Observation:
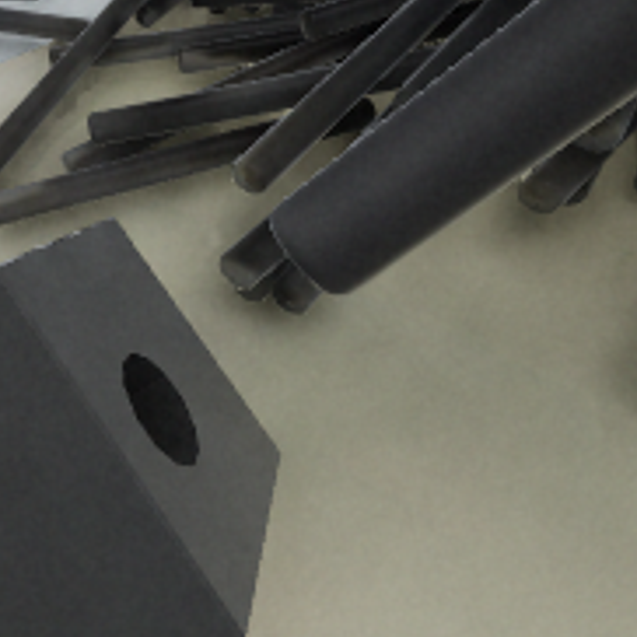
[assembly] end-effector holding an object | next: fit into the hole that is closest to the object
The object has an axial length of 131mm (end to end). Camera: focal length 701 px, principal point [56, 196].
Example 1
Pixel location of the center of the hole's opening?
[161, 407]
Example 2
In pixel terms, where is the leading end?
[298, 260]
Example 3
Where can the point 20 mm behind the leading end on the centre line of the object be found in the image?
[479, 124]
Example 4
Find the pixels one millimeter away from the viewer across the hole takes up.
3.7
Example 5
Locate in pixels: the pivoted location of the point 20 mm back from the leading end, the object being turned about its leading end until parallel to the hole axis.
[492, 137]
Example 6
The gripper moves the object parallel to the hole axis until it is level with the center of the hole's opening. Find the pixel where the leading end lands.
[128, 367]
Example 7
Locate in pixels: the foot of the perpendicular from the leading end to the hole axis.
[334, 305]
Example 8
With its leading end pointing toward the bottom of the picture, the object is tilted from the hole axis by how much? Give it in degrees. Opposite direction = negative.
4
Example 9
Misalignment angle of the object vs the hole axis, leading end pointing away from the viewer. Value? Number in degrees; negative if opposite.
-1
